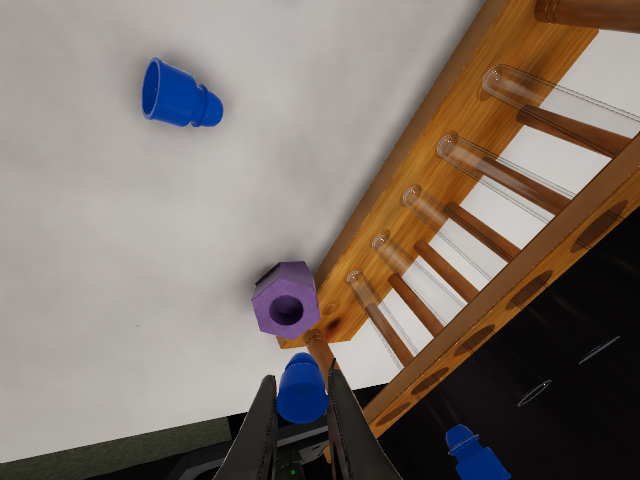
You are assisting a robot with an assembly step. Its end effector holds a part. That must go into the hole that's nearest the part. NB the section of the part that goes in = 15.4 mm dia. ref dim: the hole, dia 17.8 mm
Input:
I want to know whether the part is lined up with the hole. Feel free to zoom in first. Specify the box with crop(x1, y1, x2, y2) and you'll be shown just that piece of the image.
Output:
crop(190, 240, 390, 440)
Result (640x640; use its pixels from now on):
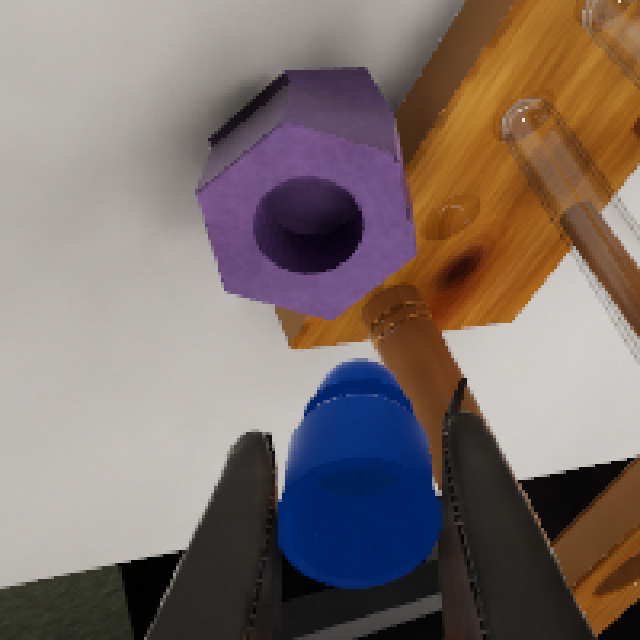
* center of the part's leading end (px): (358, 384)
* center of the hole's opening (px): (308, 226)
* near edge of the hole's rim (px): (310, 176)
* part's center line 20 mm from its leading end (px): (358, 524)
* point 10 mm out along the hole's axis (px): (304, 261)
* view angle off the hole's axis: 31°
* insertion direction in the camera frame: [-0.05, -0.30, 0.95]
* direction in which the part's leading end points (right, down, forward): [-0.06, -0.29, 0.96]
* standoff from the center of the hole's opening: 40.1 mm
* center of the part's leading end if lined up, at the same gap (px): (289, 404)
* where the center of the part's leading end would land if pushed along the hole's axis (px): (360, 211)

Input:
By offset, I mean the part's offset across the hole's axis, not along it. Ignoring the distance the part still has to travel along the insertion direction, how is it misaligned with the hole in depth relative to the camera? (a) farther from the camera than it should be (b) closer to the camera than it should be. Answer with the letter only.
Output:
b

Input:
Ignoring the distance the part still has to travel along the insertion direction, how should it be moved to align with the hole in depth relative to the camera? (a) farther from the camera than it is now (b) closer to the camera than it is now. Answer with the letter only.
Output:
a

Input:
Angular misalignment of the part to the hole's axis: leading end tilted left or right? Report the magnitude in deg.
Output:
0°

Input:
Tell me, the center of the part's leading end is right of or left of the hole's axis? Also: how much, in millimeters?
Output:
right, 8.2 mm

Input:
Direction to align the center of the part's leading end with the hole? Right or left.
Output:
left
